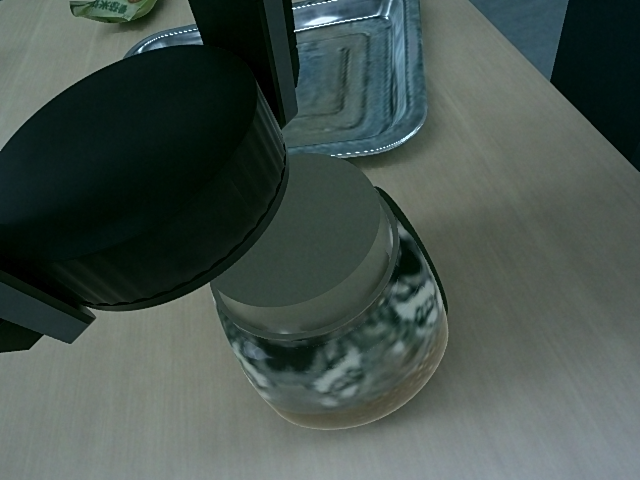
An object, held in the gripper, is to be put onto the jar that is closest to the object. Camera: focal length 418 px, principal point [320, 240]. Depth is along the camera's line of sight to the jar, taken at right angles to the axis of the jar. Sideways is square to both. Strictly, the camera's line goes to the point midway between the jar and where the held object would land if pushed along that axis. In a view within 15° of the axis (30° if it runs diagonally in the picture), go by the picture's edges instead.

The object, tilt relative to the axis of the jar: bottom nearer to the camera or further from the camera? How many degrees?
0 degrees
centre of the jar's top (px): [286, 221]
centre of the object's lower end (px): [166, 193]
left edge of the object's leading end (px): [49, 265]
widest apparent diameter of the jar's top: 190 px
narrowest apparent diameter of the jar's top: 144 px
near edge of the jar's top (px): [336, 286]
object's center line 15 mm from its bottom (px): [129, 148]
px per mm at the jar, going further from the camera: 2.6
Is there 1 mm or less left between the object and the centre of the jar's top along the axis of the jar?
no
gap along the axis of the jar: 26 mm
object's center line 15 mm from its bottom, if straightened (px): [129, 148]
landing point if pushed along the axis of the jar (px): [213, 249]
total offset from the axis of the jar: 23 mm
